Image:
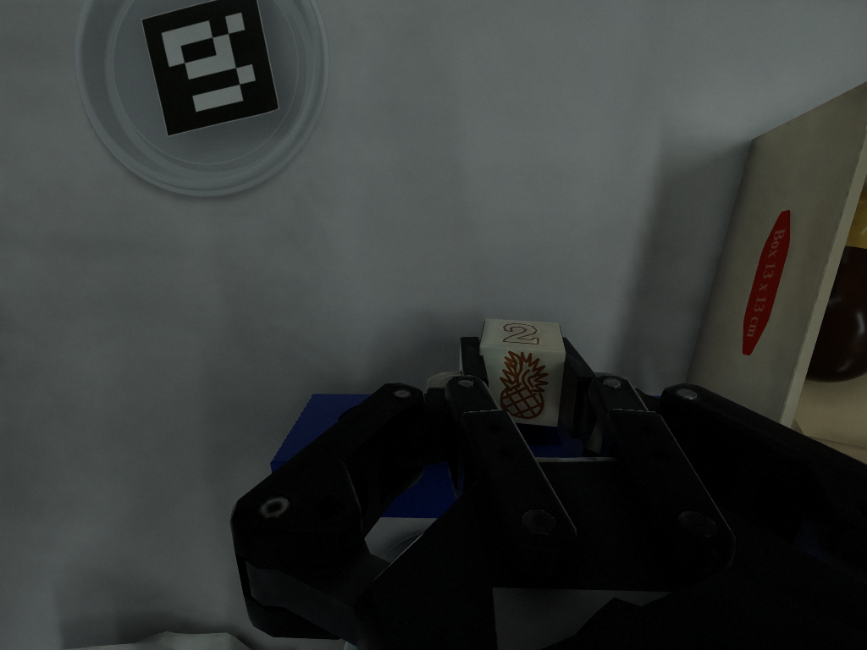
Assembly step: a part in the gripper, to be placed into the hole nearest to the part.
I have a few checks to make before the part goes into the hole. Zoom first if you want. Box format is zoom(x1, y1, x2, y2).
zoom(460, 320, 660, 520)
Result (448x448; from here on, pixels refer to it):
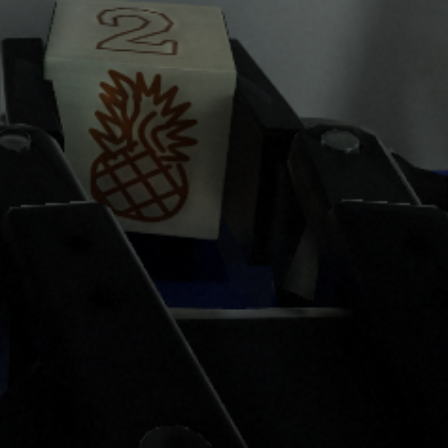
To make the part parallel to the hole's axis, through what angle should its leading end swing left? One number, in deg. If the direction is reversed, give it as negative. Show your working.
Leading end at [126, 186]
20 mm back along its center line: [134, 82]
If it were straight, that would be at [132, 82]
The difference has a component of 2.4 px right
At about 6.03 px/mm, that's 2.4 / 6.03 = 0.4 mm
Its back end leans asin(0.4 / 20) = 1° that way, so its leading end points left
=> -1
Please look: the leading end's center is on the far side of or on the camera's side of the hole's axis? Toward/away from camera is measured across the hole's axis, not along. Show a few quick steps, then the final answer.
Leading end at [126, 186], hole at [124, 228]
Gap along the axis ≈ 7.1 mm
Pushed straight in, it lands at [125, 221]
Its miss has a component of 7.6 px away from the camera
Scale that way ≈ 3.08 px/mm
Offset = 7.6 / 3.08 = 2.5 mm
=> far side
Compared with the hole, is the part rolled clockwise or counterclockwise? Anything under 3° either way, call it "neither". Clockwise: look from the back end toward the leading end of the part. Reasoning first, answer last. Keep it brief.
Across its leading end, its midline runs from [43, 178] to [213, 194]
Matched to the hole, that would run from [42, 184] to [211, 188]
So it's rolled about 8° clockwise
=> clockwise
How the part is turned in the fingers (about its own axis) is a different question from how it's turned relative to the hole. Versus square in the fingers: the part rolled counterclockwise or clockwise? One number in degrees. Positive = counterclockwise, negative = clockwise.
-10
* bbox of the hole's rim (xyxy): [33, 184, 231, 282]
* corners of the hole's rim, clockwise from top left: [33, 184], [194, 185], [231, 282], [42, 280]
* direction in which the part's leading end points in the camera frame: [0.00, 0.94, 0.35]
